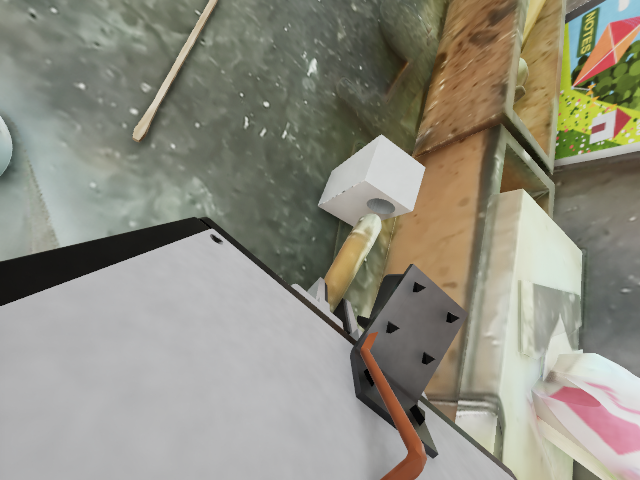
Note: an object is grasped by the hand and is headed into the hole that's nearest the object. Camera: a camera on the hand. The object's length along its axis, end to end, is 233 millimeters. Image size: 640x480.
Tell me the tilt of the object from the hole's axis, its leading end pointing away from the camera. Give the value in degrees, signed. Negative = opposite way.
2

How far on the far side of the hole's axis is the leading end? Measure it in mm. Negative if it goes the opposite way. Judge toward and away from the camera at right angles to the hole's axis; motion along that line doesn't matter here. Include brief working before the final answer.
Leading end at [373, 217], hole at [380, 206]
Gap along the axis ≈ 11.6 mm
Pushed straight in, it lands at [378, 204]
Its miss has a component of 1.1 px nearer to the camera
Scale that way ≈ 0.6 px/mm
Offset = 1.1 / 0.6 = 1.8 mm
Answer: -1.8
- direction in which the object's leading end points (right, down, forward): [0.50, -0.81, 0.30]
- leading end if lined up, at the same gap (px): [376, 219]
